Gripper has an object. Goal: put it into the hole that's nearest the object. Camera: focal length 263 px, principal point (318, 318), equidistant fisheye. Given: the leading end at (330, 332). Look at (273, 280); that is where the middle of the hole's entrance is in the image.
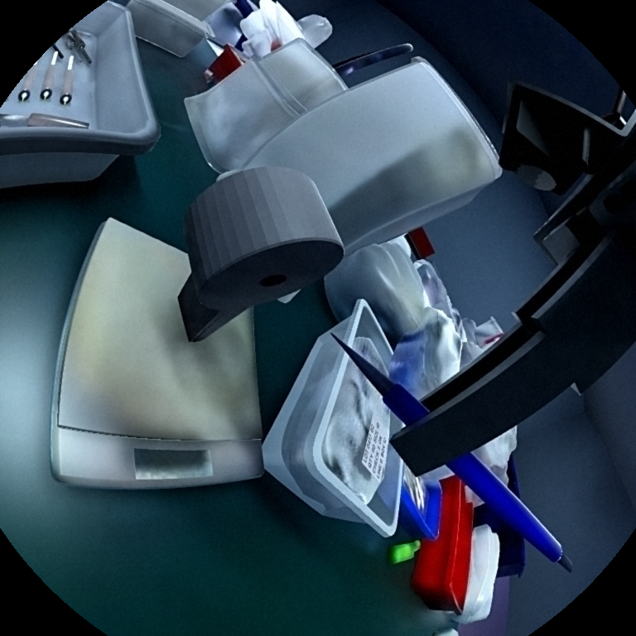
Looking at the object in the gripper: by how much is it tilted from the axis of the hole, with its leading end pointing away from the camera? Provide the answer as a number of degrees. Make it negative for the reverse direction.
15

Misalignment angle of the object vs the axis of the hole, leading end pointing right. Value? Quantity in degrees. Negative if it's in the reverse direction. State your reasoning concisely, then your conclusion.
Leading end at (330, 332)
50 mm back along its center line: (445, 445)
If it were straight, that would be at (383, 471)
The difference has a component of 60.5 px right
At about 3.15 px/mm, that's 60.5 / 3.15 = 19.2 mm
Its tail end leans asin(19.2 / 50) = 23° that way, so its leading end points left
So: -23

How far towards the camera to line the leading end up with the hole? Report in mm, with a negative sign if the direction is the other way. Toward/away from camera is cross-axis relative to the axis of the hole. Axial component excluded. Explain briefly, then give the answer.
Leading end at (330, 332), hole at (273, 280)
Gap along the axis ≈ 20.9 mm
Pushed straight in, it lands at (307, 272)
Its miss has a component of 4.2 px farther from the camera
Scale that way ≈ 0.96 px/mm
Offset = 4.2 / 0.96 = 4.4 mm
So: 4.4
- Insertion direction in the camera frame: [-0.35, -0.93, 0.12]
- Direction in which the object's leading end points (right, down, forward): [-0.67, -0.66, 0.34]
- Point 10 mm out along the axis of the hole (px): (284, 310)
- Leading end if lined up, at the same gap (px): (297, 344)
